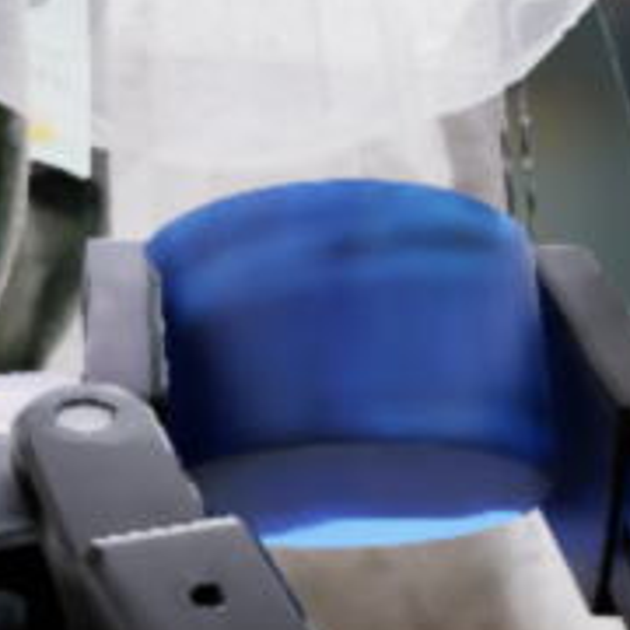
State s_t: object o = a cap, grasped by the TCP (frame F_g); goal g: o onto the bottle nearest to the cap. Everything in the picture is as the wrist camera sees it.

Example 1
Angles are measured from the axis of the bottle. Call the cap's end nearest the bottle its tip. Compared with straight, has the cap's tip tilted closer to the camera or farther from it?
Closer to the camera.
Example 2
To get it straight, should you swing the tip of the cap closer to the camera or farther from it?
farther
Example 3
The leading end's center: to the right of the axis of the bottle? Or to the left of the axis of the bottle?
Right
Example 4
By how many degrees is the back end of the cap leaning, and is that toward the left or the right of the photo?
3.6°, toward the left.
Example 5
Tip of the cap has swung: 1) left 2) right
2
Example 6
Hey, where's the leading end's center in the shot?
(329, 260)
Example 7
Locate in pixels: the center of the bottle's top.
(272, 210)
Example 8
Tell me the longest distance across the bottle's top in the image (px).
328 px
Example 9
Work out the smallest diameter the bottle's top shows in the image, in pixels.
187 px
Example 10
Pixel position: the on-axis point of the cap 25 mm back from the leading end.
(343, 489)
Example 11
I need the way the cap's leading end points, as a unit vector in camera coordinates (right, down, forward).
[0.00, -0.90, 0.43]
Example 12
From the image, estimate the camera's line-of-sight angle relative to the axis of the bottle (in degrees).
55.1 degrees
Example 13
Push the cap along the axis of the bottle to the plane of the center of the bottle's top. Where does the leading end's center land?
(322, 205)
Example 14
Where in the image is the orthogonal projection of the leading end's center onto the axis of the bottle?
(278, 265)
